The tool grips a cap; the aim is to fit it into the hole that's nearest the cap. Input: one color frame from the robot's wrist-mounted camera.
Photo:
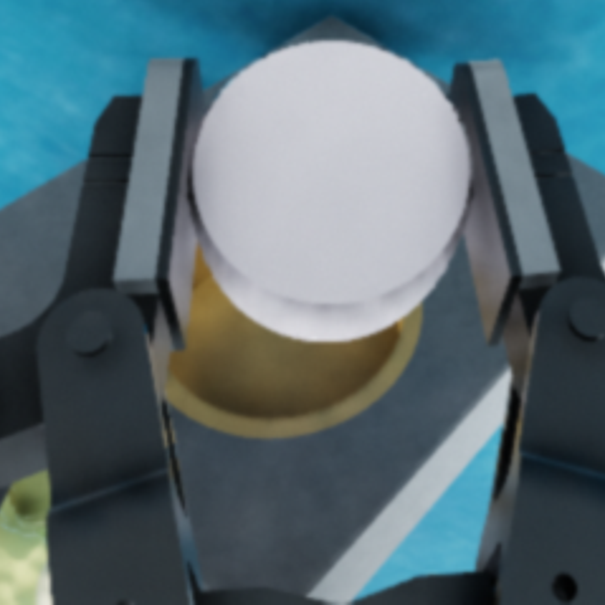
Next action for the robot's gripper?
Swing the cap's back end 25° farther from the camera, pivoting on its leading end. Shift the cap 8.5 mm left and 11.7 mm farther from the camera. Then push it straight in.
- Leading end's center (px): (329, 209)
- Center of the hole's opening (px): (282, 304)
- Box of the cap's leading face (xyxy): [199, 92, 455, 342]
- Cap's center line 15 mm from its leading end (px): (332, 177)
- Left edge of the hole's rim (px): (156, 310)
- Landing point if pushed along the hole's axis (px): (327, 355)
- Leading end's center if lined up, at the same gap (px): (277, 159)
